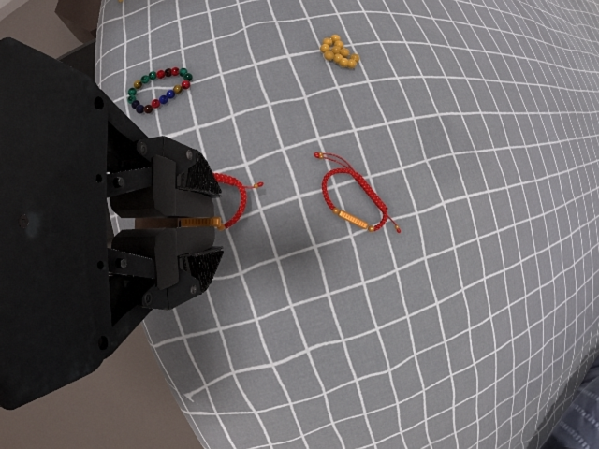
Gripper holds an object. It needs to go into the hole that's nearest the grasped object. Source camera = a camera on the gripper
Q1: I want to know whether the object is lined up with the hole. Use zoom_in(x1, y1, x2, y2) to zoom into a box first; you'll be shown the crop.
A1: zoom_in(150, 190, 250, 290)
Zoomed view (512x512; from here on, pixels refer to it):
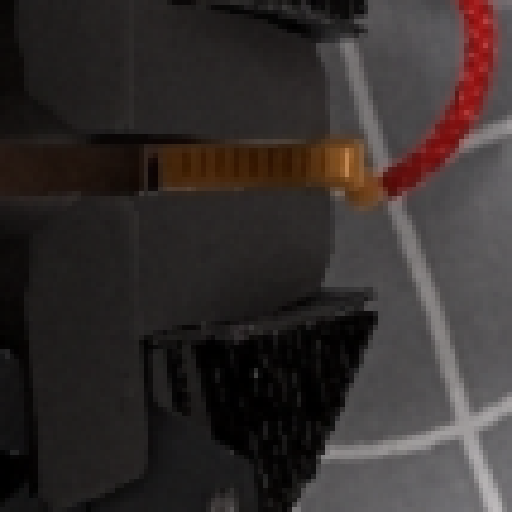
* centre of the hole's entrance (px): (153, 183)
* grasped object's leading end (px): (163, 164)
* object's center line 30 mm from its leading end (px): (359, 163)
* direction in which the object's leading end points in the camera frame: [-1.00, 0.00, 0.07]
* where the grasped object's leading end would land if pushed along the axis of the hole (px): (153, 164)
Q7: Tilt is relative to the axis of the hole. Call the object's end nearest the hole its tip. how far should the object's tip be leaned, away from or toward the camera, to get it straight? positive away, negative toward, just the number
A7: -11°
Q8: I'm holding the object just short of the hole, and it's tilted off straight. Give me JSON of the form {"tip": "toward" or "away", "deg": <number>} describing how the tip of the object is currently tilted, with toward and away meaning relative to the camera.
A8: {"tip": "away", "deg": 11}
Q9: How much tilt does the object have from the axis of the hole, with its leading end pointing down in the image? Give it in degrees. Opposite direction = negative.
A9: 0
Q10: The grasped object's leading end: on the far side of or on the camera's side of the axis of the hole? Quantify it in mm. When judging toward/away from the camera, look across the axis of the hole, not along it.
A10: Hard to tell from this view: somewhere between 5 mm to the camera's side and 6 mm to the far side. I'd look again from closer, or from another side.
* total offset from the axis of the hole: 3 mm
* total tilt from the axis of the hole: 11°
